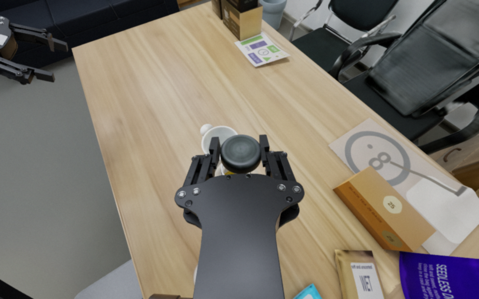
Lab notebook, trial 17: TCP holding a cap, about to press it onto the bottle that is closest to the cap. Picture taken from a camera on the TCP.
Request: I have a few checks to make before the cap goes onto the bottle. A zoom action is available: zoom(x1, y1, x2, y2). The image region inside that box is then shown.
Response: zoom(200, 130, 300, 230)
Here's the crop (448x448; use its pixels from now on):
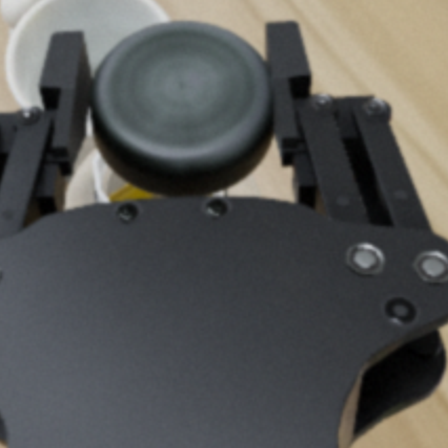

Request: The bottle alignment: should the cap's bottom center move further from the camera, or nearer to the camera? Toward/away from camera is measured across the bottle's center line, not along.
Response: further

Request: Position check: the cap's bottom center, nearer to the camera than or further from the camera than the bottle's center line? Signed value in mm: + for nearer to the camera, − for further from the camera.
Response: 10.1

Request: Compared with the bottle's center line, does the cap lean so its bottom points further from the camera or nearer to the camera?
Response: nearer

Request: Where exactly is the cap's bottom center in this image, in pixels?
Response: [183, 118]

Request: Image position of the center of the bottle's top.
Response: [152, 167]

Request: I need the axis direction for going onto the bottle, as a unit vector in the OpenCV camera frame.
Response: [0.02, 0.44, 0.90]

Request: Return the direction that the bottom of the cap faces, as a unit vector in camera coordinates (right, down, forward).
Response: [0.02, 0.59, 0.81]

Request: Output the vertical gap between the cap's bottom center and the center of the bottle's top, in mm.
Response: 55.8 mm

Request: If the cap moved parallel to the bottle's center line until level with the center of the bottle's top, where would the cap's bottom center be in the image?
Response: [186, 196]
